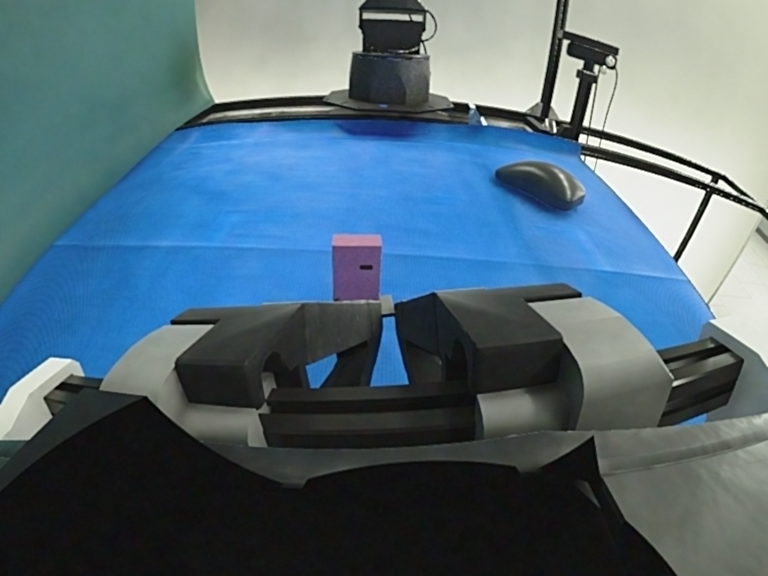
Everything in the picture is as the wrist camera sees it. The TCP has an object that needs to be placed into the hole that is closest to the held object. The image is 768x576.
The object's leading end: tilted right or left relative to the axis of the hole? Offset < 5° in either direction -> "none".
none
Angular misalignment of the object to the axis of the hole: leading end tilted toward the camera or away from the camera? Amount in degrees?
Away, 1°
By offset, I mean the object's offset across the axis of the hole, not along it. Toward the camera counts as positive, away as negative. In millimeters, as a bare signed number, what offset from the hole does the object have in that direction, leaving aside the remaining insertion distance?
-2.1
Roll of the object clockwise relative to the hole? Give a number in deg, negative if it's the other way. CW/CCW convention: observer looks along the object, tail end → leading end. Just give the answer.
-8
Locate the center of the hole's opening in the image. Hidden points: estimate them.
(366, 267)
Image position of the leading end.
(384, 297)
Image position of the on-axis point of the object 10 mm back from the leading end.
(387, 310)
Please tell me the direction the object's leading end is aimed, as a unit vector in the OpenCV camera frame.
[-0.09, -0.47, 0.87]
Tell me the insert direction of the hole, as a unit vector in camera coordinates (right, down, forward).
[-0.09, -0.50, 0.86]
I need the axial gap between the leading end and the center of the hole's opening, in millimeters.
23.8 mm
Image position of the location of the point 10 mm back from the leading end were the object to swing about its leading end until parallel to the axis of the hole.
(387, 311)
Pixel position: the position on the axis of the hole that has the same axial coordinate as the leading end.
(368, 294)
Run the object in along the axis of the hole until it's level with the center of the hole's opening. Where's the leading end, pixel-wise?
(380, 269)
